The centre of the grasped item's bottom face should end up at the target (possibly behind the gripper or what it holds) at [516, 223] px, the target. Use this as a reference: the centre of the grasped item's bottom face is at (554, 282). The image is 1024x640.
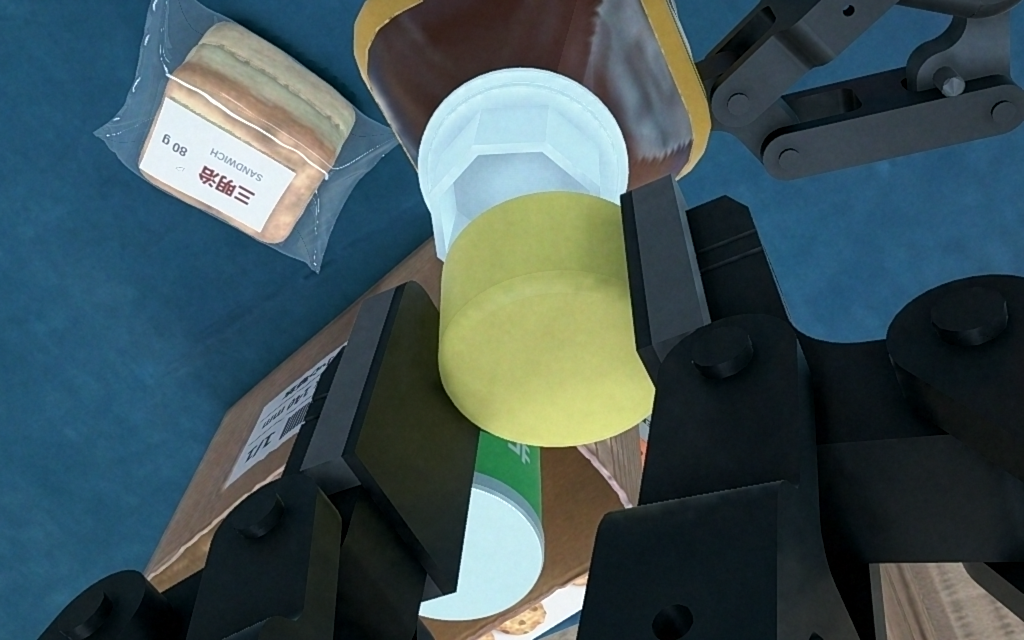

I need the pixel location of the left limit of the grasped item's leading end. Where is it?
(441, 279)

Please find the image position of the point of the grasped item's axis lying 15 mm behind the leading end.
(558, 359)

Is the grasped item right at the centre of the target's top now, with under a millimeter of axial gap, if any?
No

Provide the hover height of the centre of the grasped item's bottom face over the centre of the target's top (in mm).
7 mm

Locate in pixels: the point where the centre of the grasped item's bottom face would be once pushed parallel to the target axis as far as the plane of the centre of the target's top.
(555, 258)

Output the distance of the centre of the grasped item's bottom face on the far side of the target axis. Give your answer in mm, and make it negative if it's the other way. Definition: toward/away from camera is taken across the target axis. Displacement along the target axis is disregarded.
5

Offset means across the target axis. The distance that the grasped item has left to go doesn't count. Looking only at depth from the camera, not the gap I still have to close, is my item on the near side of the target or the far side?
It's on the far side.

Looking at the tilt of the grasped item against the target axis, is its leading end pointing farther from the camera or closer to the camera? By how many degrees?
Closer, 10 degrees

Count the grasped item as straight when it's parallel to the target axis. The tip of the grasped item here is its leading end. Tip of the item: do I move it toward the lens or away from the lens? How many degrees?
Away from the lens, 10°

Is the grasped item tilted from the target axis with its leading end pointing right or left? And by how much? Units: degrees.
Left, 4 degrees
